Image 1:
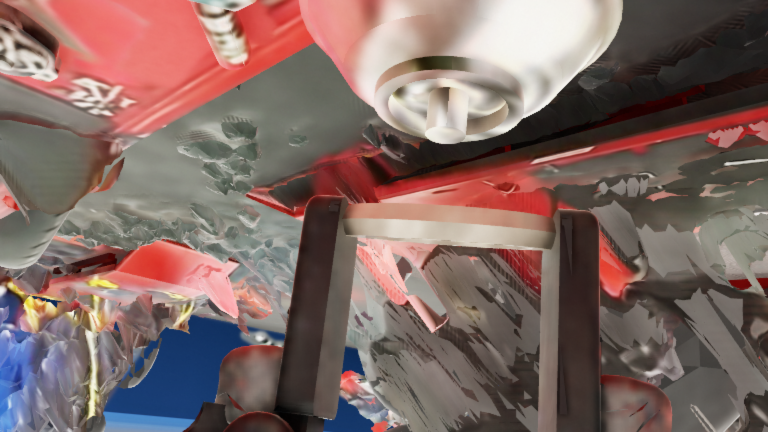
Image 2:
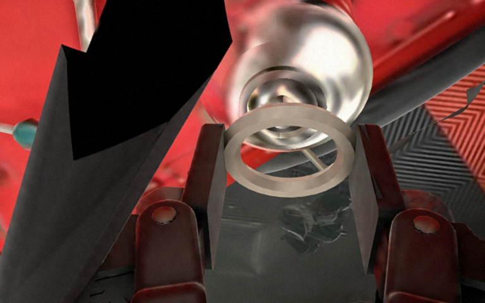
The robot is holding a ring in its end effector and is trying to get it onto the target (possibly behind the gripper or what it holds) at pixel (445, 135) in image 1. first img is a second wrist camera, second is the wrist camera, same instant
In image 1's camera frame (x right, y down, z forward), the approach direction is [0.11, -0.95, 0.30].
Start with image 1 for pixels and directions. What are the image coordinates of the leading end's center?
(449, 213)

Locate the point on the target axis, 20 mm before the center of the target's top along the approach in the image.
(436, 231)

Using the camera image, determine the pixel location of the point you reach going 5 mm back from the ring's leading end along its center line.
(447, 240)

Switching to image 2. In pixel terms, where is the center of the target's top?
(282, 118)

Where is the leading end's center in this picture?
(288, 147)

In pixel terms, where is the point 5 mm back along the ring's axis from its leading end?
(288, 160)

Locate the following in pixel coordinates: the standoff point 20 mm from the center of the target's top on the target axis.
(281, 155)

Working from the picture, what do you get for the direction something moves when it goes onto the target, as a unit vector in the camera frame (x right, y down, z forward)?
[0.08, -0.60, 0.80]

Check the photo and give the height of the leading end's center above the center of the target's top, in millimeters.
16.4

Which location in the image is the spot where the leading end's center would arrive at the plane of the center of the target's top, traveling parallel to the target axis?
(288, 117)

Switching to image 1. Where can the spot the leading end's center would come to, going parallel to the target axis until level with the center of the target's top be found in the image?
(455, 135)

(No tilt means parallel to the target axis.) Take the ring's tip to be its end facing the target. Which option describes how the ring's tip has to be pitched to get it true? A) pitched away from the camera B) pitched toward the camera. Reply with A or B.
A

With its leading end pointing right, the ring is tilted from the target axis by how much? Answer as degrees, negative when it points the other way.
-1

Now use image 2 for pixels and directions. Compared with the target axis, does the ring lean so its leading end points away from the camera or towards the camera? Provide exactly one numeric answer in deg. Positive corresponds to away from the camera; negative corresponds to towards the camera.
-15

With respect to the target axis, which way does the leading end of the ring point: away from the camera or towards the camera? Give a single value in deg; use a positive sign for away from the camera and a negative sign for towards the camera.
-15
